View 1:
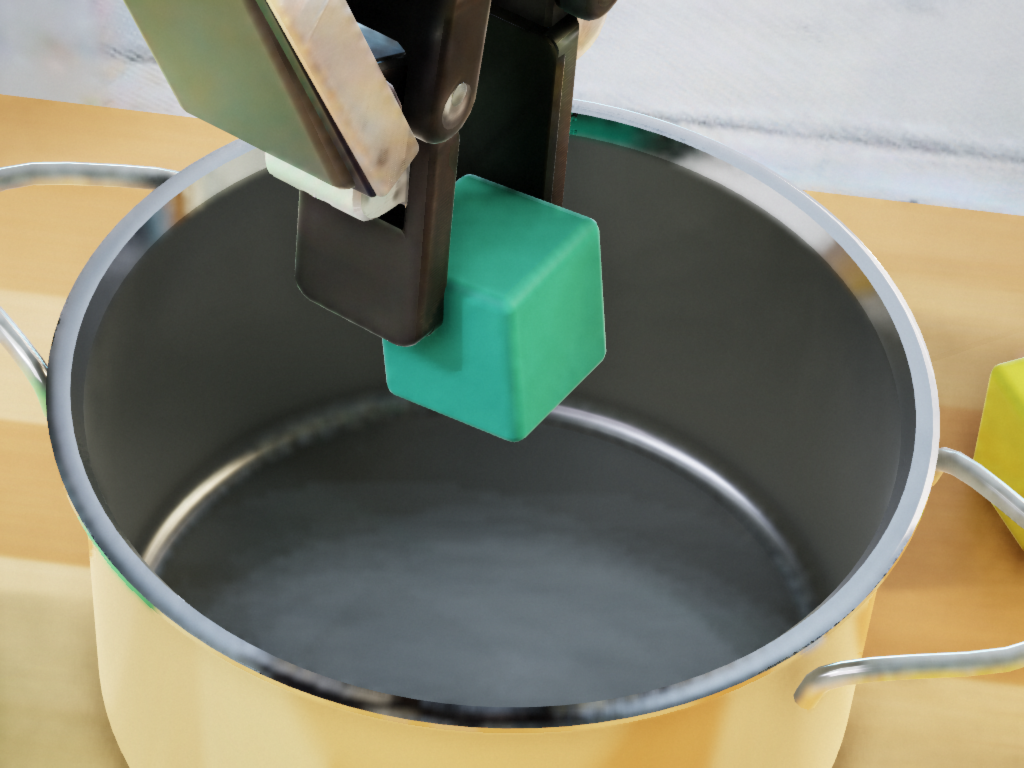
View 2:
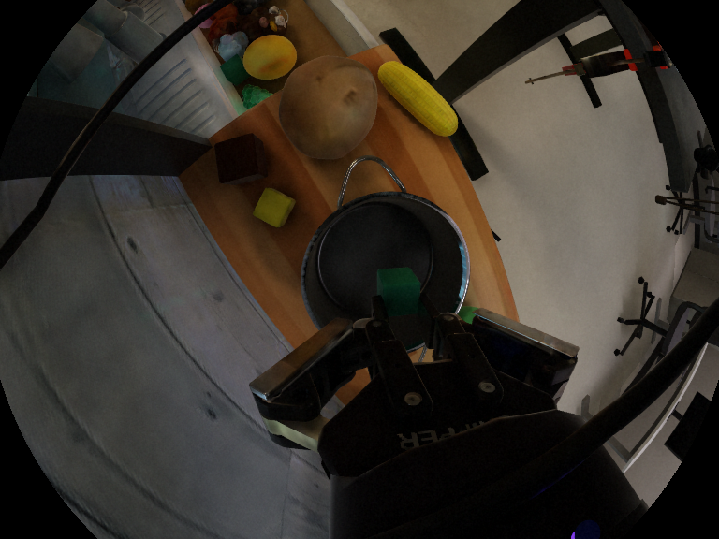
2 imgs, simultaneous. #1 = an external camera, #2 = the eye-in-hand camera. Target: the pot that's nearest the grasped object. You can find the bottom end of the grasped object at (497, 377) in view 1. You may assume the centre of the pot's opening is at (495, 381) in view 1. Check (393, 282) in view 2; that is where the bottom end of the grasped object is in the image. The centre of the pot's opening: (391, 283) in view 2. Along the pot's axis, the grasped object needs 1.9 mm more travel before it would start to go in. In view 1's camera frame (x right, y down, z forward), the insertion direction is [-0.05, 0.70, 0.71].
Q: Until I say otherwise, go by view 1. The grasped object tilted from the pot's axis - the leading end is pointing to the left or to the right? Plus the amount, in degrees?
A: 7° right
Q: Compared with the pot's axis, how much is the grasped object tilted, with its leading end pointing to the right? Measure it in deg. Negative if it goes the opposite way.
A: +7
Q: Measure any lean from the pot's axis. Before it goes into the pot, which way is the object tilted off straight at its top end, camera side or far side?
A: Far side
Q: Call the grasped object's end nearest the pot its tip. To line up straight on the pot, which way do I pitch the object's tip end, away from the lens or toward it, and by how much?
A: Away from the lens, 5°
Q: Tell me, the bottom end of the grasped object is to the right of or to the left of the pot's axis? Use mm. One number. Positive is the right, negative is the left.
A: +0.3
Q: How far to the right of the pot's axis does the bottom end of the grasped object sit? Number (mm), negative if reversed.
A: +0.3
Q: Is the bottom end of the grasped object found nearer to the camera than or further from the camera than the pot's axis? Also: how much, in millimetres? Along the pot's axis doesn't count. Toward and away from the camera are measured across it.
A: 1.1 mm nearer
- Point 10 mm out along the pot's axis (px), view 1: (498, 332)
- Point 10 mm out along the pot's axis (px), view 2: (394, 287)
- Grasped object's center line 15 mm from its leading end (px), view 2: (398, 292)
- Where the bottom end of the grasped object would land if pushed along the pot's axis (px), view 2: (392, 281)
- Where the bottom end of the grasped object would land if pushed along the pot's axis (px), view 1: (496, 386)
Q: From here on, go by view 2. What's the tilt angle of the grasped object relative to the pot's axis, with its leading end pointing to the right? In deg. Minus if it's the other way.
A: 0
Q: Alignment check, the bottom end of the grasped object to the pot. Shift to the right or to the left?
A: Left
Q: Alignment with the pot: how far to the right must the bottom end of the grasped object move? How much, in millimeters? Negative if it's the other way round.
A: -0.7
